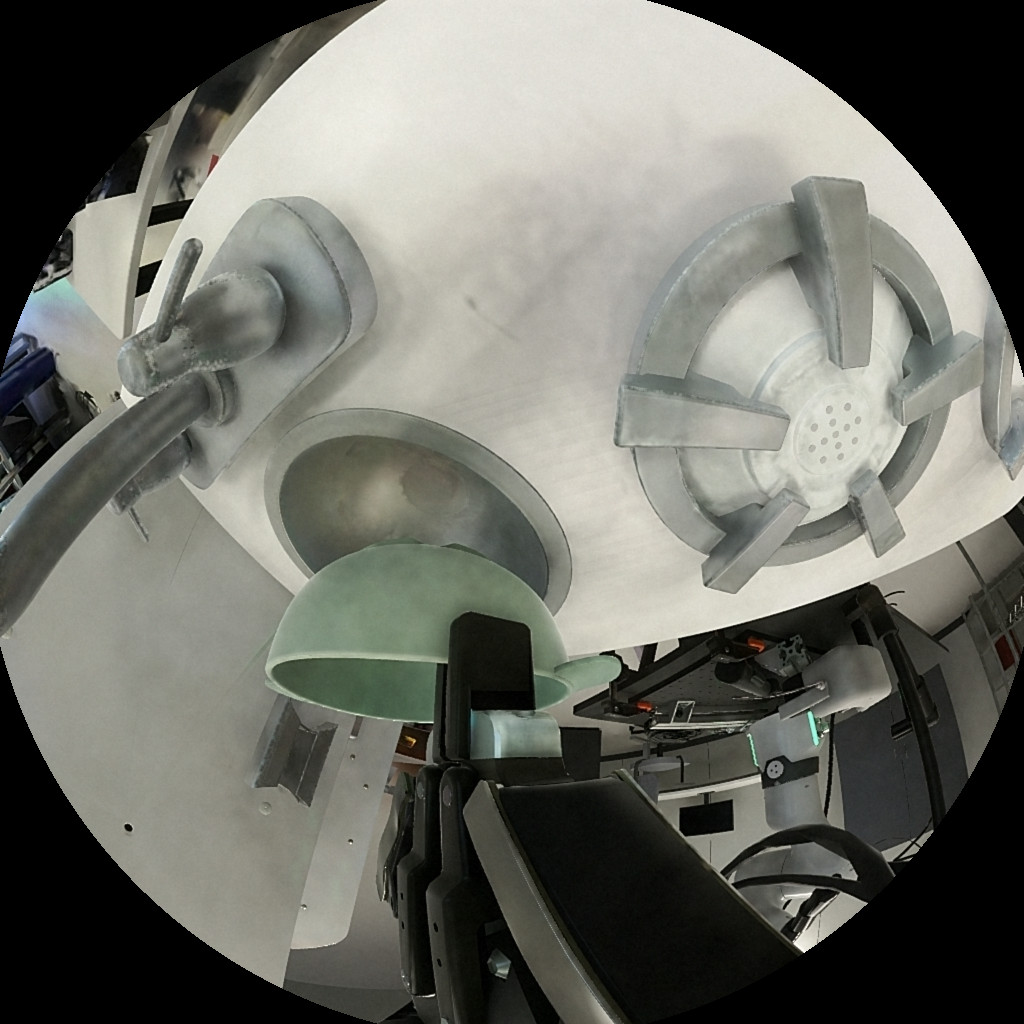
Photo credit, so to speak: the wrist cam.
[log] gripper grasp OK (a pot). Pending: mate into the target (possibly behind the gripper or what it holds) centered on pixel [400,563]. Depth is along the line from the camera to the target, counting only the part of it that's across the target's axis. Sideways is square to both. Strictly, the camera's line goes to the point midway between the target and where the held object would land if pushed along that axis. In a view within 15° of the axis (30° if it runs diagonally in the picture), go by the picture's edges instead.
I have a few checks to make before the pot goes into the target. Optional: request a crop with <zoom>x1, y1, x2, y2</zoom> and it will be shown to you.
<zoom>150, 300, 690, 840</zoom>
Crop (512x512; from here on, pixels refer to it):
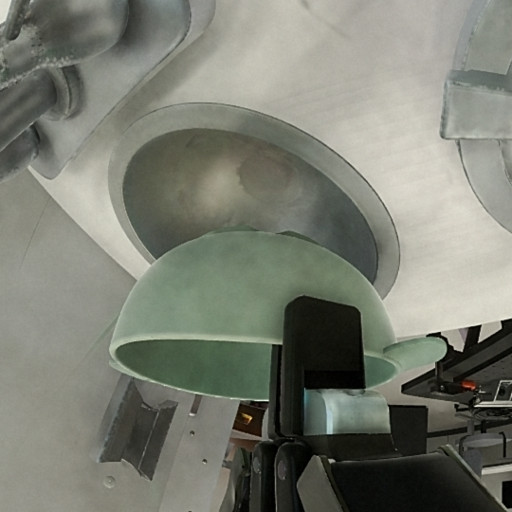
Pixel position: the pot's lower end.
(260, 269)
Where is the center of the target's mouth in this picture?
(237, 250)
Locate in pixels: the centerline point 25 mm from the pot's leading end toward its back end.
(257, 316)
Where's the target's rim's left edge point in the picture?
(121, 193)
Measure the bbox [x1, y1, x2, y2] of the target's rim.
[122, 129, 376, 320]
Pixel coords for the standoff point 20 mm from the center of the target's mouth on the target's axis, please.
(224, 280)
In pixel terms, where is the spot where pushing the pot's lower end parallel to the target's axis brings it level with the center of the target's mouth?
(266, 252)
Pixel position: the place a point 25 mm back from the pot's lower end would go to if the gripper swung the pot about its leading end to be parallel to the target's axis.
(244, 312)
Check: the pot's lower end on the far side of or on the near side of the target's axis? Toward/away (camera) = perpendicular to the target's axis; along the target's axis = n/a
near side
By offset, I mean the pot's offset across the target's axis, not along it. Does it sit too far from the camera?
No.
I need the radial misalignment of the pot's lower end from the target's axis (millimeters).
16.6 mm
